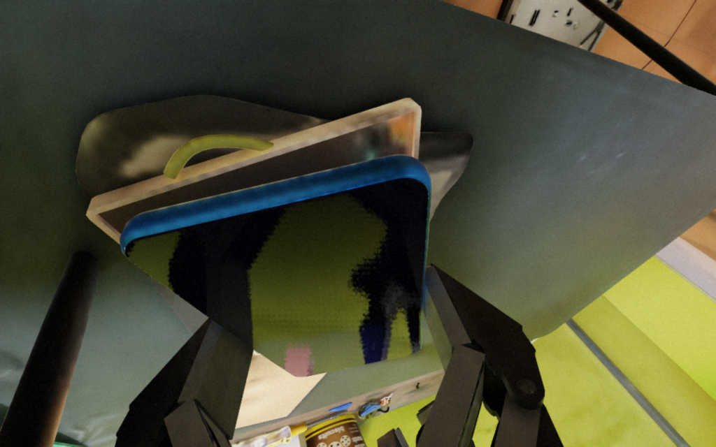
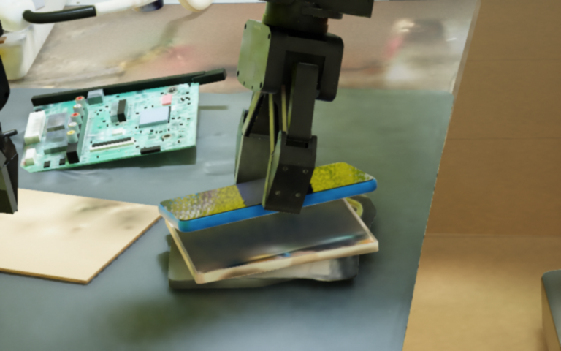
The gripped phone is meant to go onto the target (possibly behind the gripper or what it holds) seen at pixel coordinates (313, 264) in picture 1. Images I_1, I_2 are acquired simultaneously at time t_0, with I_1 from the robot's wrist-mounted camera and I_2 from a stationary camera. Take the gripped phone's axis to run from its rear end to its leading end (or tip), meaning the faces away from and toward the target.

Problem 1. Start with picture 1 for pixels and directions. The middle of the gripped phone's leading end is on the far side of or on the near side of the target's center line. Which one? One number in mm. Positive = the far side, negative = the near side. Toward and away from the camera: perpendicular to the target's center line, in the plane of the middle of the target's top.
-0.3
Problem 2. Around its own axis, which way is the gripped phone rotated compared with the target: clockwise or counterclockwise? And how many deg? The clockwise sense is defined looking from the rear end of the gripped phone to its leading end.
counterclockwise, 1 degree
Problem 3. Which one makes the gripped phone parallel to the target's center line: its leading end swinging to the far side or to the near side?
far side
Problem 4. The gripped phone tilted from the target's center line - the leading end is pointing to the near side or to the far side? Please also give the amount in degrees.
near side, 3 degrees
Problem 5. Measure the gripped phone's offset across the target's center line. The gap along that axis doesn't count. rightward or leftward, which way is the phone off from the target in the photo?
rightward
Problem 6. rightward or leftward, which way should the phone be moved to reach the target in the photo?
leftward
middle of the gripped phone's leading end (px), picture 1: (329, 303)
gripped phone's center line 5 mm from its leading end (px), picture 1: (330, 313)
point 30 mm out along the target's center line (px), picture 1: (331, 320)
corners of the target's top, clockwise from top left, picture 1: (93, 212), (414, 108), (412, 288), (257, 351)
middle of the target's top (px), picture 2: (268, 229)
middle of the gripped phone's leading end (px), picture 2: (267, 202)
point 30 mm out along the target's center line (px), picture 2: (265, 191)
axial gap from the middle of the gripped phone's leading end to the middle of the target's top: 22.4 mm
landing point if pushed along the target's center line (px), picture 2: (269, 230)
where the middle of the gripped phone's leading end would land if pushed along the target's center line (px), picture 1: (316, 263)
